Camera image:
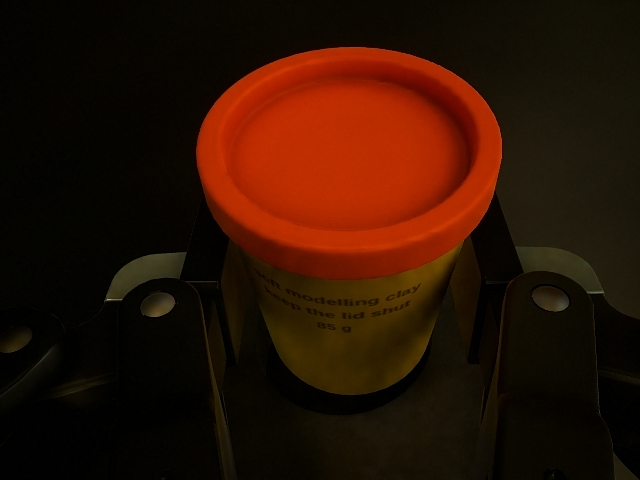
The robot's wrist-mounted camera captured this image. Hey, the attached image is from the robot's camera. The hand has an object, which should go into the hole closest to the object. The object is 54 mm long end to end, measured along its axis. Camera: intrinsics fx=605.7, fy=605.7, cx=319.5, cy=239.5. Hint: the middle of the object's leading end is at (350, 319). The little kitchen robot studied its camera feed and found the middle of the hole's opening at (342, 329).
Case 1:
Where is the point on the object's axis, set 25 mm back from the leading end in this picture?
(348, 248)
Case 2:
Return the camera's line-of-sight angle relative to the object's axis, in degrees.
34
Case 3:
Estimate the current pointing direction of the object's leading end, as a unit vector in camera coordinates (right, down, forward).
[0.05, 0.66, 0.75]
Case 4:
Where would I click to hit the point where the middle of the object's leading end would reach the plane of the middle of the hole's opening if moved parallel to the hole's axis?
(351, 331)
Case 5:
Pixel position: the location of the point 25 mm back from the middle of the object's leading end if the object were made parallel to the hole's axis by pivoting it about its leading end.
(339, 247)
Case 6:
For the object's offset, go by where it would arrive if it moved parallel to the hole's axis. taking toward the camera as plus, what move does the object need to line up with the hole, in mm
-1.1 mm
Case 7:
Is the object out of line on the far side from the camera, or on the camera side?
On the camera side, 1.1 mm.
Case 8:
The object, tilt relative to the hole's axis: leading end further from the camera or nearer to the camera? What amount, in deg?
1° further
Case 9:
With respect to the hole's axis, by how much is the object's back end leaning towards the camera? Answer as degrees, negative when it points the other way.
1
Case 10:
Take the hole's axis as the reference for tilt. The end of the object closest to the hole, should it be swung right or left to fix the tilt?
It should be swung right.
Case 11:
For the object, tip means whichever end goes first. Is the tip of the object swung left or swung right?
It's swung left.
